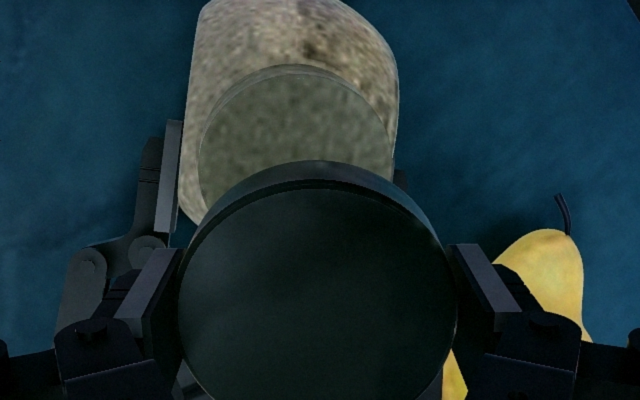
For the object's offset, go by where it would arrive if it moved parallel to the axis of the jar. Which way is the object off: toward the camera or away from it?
Away from the camera, 14.3 mm.

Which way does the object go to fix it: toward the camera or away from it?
Toward the camera, 14.3 mm.

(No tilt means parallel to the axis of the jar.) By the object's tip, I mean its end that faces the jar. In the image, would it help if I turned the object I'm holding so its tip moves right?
No

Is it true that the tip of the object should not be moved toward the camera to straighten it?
No
